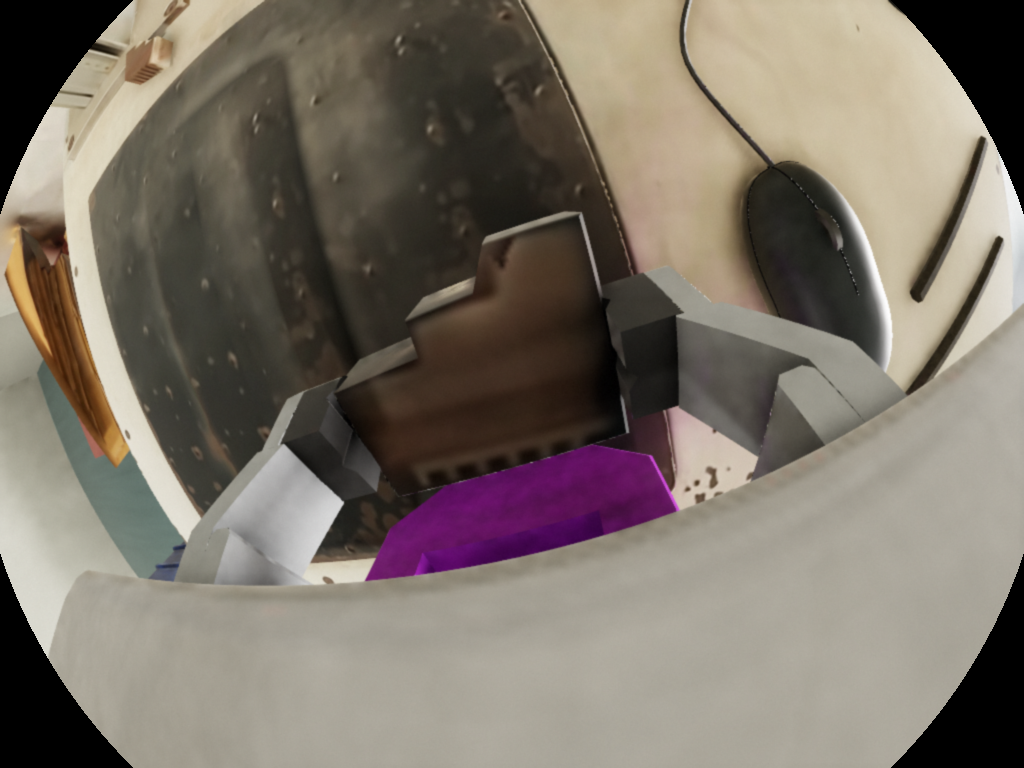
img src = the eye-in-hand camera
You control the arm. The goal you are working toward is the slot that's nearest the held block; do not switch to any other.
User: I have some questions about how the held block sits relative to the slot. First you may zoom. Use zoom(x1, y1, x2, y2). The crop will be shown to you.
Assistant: zoom(350, 240, 820, 710)
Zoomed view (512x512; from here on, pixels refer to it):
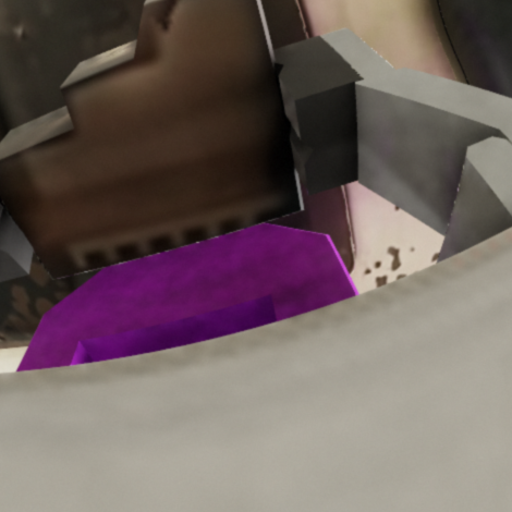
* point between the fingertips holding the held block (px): [135, 127]
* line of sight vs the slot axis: 50 deg
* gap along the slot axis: 27.1 mm
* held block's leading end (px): [170, 225]
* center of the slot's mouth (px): [165, 347]
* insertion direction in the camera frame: [0.36, 0.89, 0.29]
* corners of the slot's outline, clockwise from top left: [79, 340], [271, 294], [282, 347], [61, 390]
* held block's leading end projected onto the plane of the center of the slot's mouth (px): [216, 324]
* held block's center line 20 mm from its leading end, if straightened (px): [129, 131]

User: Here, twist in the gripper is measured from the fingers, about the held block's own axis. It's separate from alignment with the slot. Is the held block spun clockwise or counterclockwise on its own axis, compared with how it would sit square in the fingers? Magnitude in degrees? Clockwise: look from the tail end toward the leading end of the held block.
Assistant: 0 deg

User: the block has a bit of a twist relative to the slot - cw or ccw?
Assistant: ccw

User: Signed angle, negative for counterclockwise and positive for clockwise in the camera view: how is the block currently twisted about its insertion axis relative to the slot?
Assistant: -2°
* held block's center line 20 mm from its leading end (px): [132, 135]

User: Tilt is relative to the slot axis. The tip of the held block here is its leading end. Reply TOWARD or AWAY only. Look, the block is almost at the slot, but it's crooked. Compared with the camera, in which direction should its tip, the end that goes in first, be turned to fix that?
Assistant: TOWARD
